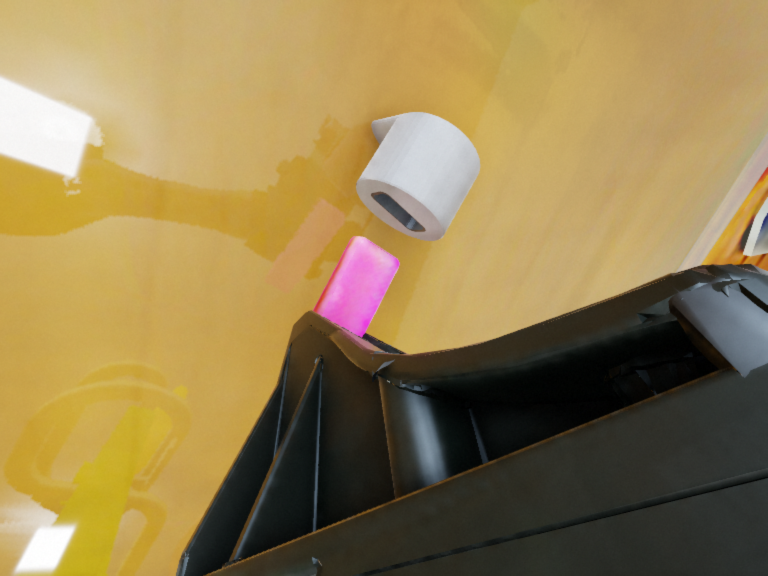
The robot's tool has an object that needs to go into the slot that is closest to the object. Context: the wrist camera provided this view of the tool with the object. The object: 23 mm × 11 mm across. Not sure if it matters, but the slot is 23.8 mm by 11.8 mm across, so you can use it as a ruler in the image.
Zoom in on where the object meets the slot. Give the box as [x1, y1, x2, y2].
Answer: [280, 140, 490, 350]
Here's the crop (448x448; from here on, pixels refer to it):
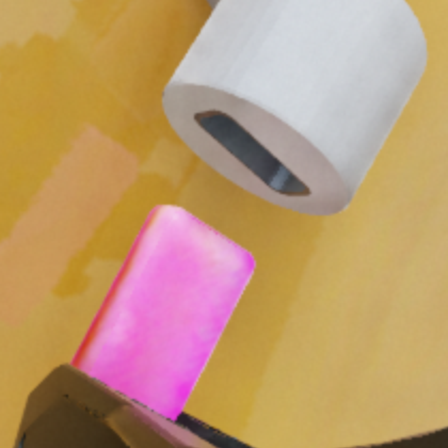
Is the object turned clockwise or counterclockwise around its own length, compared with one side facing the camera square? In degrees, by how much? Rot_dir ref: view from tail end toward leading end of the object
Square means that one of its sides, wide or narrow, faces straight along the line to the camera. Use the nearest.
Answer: 28° clockwise
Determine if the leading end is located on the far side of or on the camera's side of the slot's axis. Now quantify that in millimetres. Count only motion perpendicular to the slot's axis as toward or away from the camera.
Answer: 3.1 mm to the far side
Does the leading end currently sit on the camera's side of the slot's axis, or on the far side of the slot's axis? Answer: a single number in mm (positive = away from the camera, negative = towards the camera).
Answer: 3.1
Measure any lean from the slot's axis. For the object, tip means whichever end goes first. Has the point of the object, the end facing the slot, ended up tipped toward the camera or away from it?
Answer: Toward the camera
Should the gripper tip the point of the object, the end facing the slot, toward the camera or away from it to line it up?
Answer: Away from it
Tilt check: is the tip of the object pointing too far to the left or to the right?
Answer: left
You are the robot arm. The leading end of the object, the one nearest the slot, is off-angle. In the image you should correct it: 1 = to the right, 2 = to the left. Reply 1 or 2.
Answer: 1
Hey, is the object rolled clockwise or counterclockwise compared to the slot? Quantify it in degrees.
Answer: 2° clockwise
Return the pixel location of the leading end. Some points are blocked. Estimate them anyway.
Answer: (209, 229)
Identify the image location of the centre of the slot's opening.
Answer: (253, 155)
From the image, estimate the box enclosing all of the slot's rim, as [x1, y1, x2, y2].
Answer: [194, 113, 310, 191]
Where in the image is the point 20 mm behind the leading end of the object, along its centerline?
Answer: (162, 319)
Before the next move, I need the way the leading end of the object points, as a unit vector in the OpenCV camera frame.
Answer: [0.46, -0.89, 0.06]
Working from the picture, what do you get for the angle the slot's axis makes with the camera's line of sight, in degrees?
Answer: 69
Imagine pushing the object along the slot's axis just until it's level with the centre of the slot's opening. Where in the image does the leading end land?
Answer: (250, 160)
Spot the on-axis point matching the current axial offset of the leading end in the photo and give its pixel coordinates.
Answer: (211, 226)
